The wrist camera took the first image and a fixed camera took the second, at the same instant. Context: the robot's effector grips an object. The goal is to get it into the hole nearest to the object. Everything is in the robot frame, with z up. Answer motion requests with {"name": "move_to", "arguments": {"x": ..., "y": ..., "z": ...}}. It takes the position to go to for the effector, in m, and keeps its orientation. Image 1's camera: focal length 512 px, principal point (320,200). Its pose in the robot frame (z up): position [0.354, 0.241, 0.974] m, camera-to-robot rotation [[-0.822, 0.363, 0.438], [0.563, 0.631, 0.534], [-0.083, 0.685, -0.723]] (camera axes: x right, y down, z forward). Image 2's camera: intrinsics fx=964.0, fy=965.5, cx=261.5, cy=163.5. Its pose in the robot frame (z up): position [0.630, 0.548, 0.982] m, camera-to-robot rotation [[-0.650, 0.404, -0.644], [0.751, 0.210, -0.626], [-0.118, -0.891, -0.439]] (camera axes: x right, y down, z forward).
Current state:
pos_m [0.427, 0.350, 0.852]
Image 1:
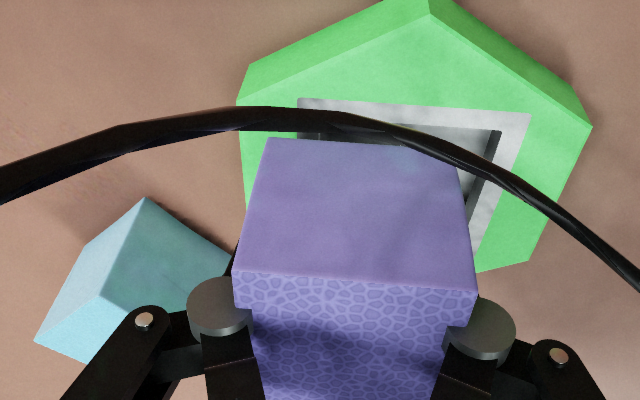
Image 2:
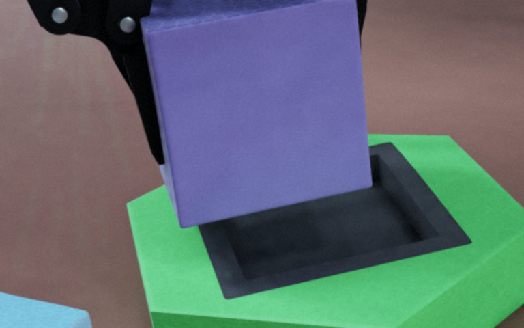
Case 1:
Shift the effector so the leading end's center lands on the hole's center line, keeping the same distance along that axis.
{"name": "move_to", "arguments": {"x": 0.415, "y": 0.363, "z": 0.852}}
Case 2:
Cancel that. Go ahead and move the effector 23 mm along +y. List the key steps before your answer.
Now at [0.427, 0.350, 0.852]
Move by [0.000, 0.023, 0.000]
x: 0.427 + 0.000 = 0.427
y: 0.350 + 0.023 = 0.373
z: 0.852 + 0.000 = 0.852
Final answer: {"name": "move_to", "arguments": {"x": 0.427, "y": 0.373, "z": 0.852}}
